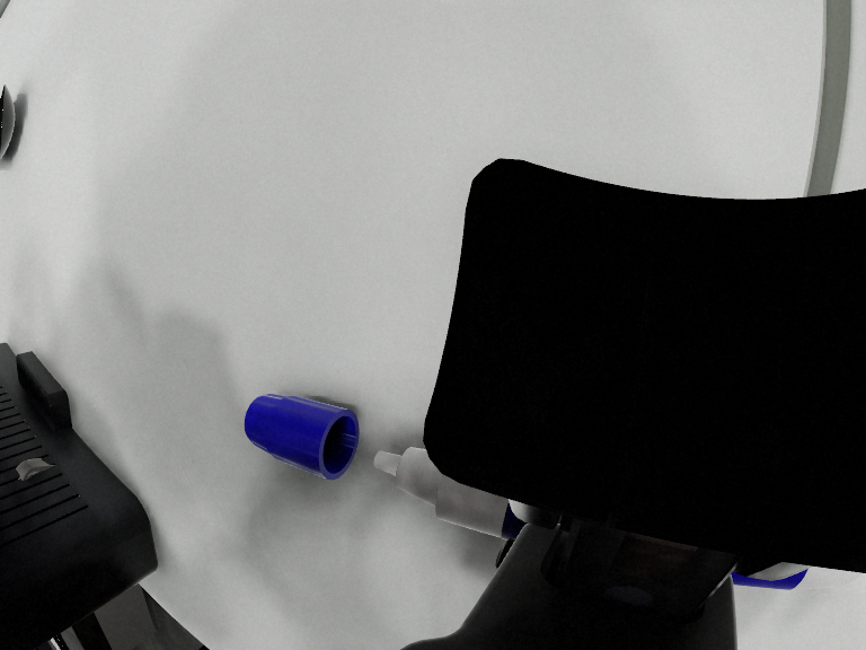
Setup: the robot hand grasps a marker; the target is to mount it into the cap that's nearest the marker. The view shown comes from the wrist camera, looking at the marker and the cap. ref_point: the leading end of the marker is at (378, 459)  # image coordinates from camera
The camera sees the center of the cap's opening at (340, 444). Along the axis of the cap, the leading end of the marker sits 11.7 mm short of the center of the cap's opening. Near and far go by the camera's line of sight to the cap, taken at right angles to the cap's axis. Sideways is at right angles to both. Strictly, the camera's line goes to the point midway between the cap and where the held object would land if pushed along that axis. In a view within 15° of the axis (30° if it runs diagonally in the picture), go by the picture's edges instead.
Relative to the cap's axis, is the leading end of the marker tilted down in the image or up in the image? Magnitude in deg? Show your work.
Leading end at (378, 459)
20 mm back along its center line: (458, 484)
If it were straight, that would be at (459, 481)
The difference has a component of 3.3 px down in the image
At about 4.5 px/mm, that's 3.3 / 4.5 = 0.7 mm
Its rear end leans asin(0.7 / 20) = 2° that way, so its leading end points up in the image
Final answer: 2° up
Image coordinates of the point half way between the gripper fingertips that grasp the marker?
(618, 507)
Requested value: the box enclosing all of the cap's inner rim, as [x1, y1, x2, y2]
[323, 415, 355, 473]
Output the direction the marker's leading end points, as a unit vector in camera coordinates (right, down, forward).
[-0.91, -0.17, 0.37]
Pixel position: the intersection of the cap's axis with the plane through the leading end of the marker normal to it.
(381, 457)
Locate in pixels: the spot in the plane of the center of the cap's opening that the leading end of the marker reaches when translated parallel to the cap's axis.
(336, 446)
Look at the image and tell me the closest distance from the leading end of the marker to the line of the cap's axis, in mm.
1.8
